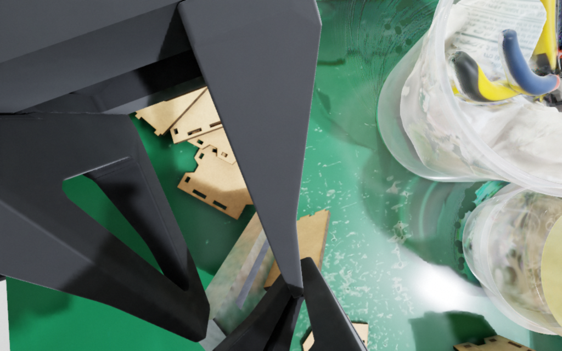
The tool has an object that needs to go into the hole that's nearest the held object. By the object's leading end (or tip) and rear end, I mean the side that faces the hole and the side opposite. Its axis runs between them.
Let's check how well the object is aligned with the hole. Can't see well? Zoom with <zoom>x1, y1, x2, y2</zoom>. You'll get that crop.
<zoom>200, 170, 380, 350</zoom>
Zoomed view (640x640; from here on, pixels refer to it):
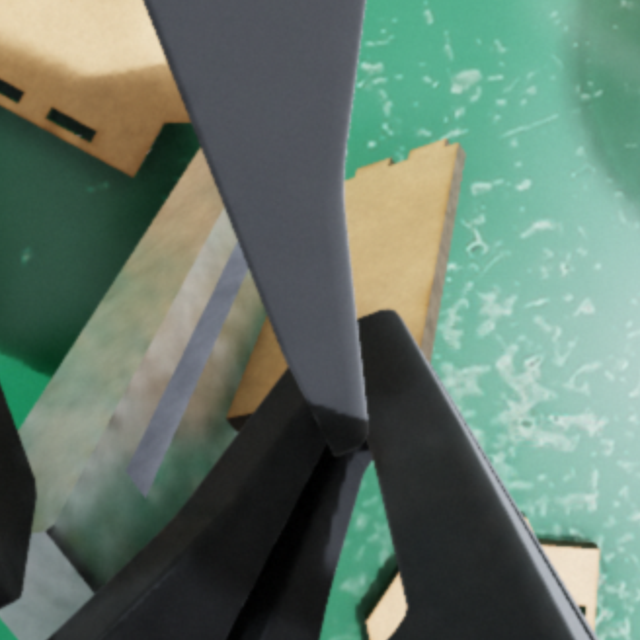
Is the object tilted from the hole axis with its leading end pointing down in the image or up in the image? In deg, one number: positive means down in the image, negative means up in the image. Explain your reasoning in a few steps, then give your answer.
Leading end at [282, 293]
30 mm back along its center line: [438, 249]
If it were straight, that would be at [442, 248]
The difference has a component of 0.0 px up in the image
At about 6.7 px/mm, that's 0.0 / 6.7 = 0.0 mm
Its rear end leans asin(0.0 / 30) = 0° that way
So: 0
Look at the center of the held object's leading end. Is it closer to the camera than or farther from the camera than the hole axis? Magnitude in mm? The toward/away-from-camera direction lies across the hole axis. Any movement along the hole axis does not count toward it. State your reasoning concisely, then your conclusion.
Leading end at [282, 293], hole at [215, 313]
Gap along the axis ≈ 2.2 mm
Pushed straight in, it lands at [271, 296]
Its miss has a component of 58.0 px farther from the camera
Scale that way ≈ 3.32 px/mm
Offset = 58.0 / 3.32 = 17.5 mm
So: Farther, 17.5 mm
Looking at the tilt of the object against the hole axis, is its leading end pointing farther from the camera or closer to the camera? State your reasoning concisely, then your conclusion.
If it were straight, the object would be seen about 60° from end-on
It's seen about 57° from end-on
Its rear end leans 60 - 57 = 3° closer to the camera, so its leading end points farther from the camera
So: Farther
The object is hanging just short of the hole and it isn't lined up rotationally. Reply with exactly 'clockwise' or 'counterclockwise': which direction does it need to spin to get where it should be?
clockwise
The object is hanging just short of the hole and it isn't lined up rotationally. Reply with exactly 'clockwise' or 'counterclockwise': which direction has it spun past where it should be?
counterclockwise
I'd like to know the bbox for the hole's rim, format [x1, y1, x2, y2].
[125, 188, 275, 498]
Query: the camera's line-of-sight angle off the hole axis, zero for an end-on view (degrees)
56°
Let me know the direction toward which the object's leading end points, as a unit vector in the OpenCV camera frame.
[-0.81, 0.37, 0.45]
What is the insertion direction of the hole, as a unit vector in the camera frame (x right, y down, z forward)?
[-0.84, 0.36, 0.40]
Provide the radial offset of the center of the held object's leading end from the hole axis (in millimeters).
17.4 mm
